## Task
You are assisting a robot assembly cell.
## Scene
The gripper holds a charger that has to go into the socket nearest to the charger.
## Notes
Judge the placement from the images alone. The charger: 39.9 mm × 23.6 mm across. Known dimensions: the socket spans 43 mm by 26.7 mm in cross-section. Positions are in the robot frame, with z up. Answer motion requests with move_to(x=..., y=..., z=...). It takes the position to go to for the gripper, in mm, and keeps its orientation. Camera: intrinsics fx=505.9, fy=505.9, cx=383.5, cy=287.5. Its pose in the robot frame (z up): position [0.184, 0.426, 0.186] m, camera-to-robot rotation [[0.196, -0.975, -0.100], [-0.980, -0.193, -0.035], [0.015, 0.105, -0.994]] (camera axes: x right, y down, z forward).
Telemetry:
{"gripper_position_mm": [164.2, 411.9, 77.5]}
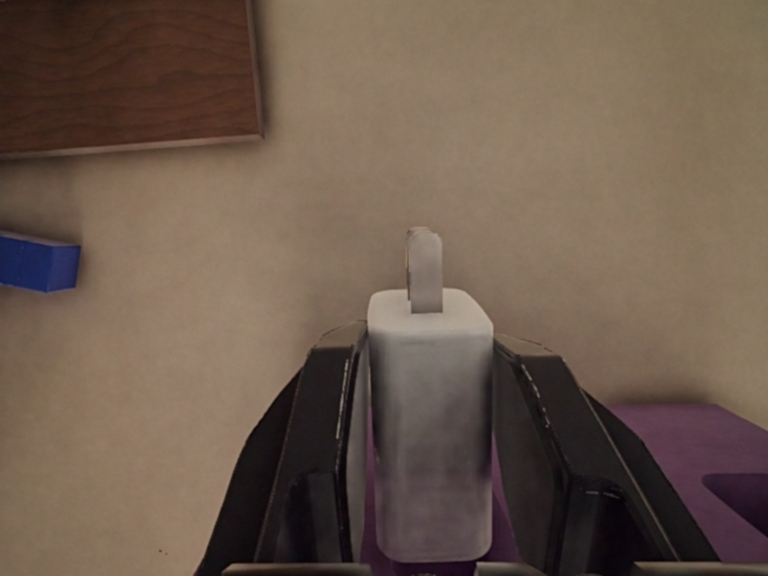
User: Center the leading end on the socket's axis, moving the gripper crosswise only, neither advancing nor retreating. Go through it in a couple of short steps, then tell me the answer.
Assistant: Now at [164.2, 411.9, 77.5]
Move by [0.9, -4.4, 0.4]
x: 164.2 + 0.9 = 165.1
y: 411.9 - 4.4 = 407.5
z: 77.5 + 0.4 = 77.9
Answer: move_to(x=165.1, y=407.5, z=77.9)
